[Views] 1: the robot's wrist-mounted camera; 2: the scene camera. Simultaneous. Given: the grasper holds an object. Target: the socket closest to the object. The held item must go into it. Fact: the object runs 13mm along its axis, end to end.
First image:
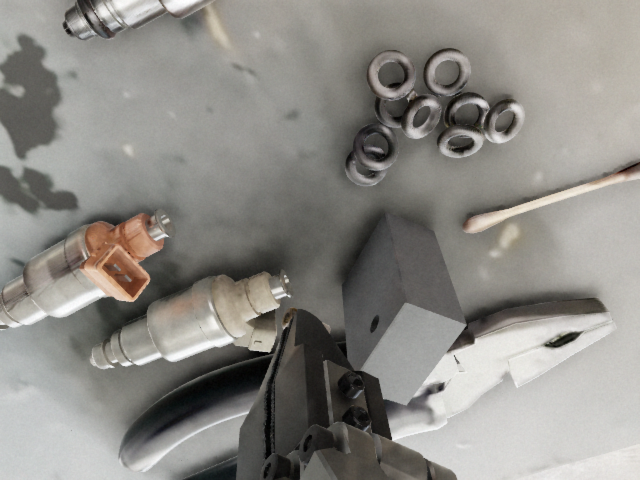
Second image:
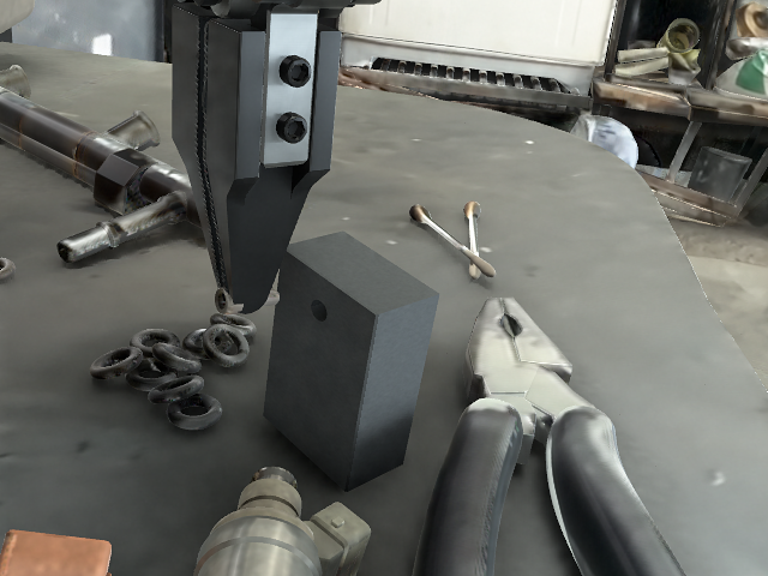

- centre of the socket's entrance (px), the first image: (374, 323)
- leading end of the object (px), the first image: (328, 332)
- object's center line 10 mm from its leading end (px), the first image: (297, 321)
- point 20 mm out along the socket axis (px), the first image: (313, 301)
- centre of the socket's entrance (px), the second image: (319, 310)
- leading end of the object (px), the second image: (276, 296)
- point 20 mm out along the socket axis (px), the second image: (247, 333)
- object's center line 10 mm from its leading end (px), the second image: (235, 299)
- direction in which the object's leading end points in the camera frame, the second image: [0.77, -0.05, 0.63]
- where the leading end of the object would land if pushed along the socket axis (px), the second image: (328, 281)
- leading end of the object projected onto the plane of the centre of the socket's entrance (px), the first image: (374, 348)
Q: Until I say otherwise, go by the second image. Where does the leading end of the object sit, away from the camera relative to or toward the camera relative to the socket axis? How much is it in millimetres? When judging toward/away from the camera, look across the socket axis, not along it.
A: 7.1 mm toward
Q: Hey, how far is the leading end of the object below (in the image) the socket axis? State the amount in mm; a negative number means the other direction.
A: -5.8
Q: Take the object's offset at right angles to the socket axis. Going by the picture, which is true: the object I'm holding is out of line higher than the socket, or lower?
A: higher
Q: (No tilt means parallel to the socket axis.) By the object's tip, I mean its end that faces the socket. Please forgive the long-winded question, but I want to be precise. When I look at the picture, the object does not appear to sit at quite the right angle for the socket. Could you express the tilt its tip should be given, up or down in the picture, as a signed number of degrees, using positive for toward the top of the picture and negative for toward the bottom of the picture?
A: +10.4°
